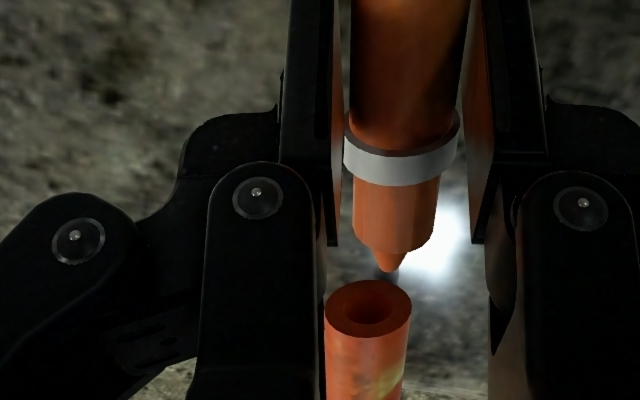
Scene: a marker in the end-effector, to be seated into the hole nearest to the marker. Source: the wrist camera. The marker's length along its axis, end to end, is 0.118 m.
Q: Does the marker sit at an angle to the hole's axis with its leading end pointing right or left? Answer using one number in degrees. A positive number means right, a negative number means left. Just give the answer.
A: 0

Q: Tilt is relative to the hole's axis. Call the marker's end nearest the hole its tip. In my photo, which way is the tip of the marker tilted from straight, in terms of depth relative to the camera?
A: Away from the camera

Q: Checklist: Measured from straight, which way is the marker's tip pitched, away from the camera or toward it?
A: The tip is pitched 8° away from the camera.

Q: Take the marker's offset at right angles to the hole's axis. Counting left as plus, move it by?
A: 3.8 mm

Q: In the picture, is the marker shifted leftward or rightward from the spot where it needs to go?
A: It's shifted rightward.

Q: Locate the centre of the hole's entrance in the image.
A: (368, 307)

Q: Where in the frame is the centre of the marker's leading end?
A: (389, 265)

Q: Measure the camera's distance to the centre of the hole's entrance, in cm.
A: 15.2 cm

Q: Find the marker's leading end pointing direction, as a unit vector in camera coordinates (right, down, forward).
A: [0.02, 0.73, 0.68]

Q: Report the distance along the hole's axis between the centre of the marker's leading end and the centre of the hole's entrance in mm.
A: 15.2 mm

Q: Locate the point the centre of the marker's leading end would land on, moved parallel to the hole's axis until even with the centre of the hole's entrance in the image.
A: (385, 318)

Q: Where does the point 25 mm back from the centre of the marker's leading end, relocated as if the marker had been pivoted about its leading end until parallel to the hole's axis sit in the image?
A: (397, 160)
